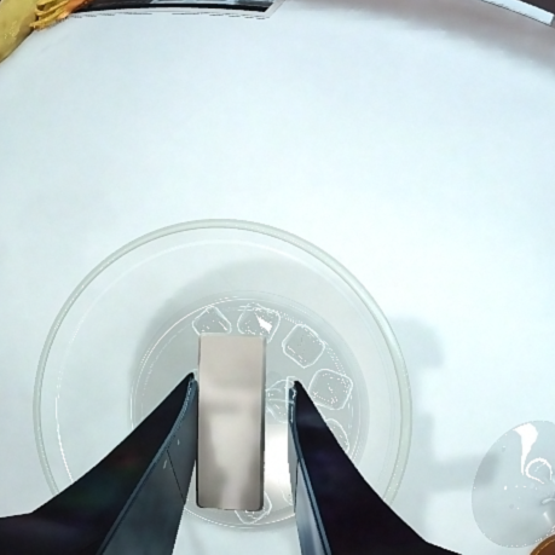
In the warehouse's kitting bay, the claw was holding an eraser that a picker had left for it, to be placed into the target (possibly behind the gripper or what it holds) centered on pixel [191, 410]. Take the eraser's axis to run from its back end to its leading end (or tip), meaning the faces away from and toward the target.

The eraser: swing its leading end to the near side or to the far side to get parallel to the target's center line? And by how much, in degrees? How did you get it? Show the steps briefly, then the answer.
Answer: Leading end at (233, 420)
10 mm back along its center line: (229, 425)
If it were straight, that would be at (224, 421)
The difference has a component of 4.9 px to the near side
At about 3.53 px/mm, that's 4.9 / 3.53 = 1.4 mm
Its back end leans asin(1.4 / 10) = 8° that way, so its leading end points to the far side
=> Near side, 8°
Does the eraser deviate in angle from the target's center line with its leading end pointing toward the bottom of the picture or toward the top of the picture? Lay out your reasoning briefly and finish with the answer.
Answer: Leading end at (233, 420)
10 mm back along its center line: (229, 425)
If it were straight, that would be at (224, 421)
The difference has a component of 4.3 px toward the bottom of the picture
At about 3.57 px/mm, that's 4.3 / 3.57 = 1.2 mm
Its back end leans asin(1.2 / 10) = 7° that way, so its leading end points toward the top of the picture
=> Up
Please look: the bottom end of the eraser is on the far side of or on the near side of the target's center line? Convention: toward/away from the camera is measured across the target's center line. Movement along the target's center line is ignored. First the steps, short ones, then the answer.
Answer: Leading end at (233, 420), target at (191, 410)
Gap along the axis ≈ 16.6 mm
Pushed straight in, it lands at (245, 419)
Its miss has a component of 53.7 px to the near side
Scale that way ≈ 2.76 px/mm
Offset = 53.7 / 2.76 = 19.5 mm
=> Near side
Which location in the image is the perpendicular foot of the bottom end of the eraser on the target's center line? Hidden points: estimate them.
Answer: (173, 409)
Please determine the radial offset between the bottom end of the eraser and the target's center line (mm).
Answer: 19.7 mm
